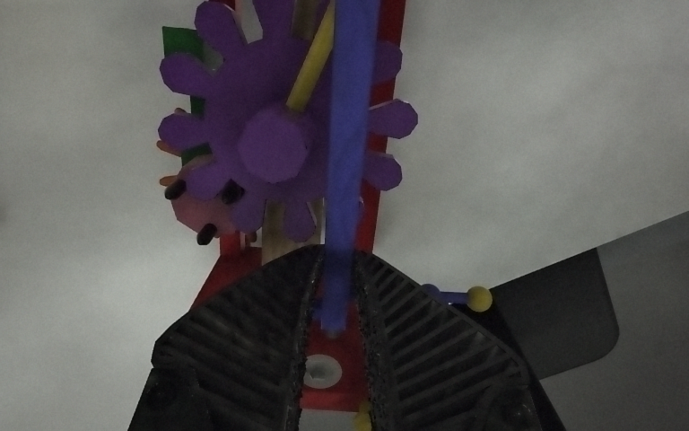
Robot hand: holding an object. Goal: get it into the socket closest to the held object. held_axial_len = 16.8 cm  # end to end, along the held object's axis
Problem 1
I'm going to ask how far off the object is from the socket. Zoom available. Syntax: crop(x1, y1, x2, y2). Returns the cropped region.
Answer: crop(260, 270, 400, 410)
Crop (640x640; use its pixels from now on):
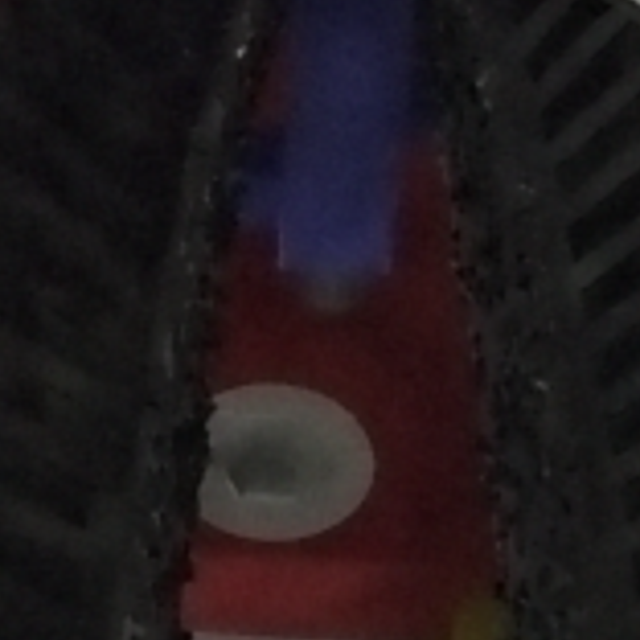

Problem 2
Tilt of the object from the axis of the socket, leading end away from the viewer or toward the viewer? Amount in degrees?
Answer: away, 14°

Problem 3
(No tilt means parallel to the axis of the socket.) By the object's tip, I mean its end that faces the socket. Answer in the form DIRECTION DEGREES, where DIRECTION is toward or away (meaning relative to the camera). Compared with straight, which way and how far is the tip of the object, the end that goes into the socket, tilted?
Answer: away 14

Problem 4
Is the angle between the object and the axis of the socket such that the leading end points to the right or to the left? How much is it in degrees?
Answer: right, 1°

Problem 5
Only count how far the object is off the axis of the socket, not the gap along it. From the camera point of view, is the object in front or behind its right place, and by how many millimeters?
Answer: Behind, 7.8 mm

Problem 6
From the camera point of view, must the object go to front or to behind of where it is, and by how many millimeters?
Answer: To front, 7.8 mm

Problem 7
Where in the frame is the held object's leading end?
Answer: (330, 292)

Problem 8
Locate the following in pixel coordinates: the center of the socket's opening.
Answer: (272, 461)

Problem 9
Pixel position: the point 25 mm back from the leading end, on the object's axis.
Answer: (347, 70)

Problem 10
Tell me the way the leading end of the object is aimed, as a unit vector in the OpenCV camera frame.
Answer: [-0.06, 0.78, 0.62]

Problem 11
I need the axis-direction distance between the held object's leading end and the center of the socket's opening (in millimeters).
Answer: 9.4 mm

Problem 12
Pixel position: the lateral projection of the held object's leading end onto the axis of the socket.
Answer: (280, 363)

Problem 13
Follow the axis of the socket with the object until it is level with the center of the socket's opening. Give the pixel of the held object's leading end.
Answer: (321, 387)

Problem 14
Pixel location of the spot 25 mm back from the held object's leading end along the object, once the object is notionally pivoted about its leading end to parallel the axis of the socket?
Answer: (358, 12)
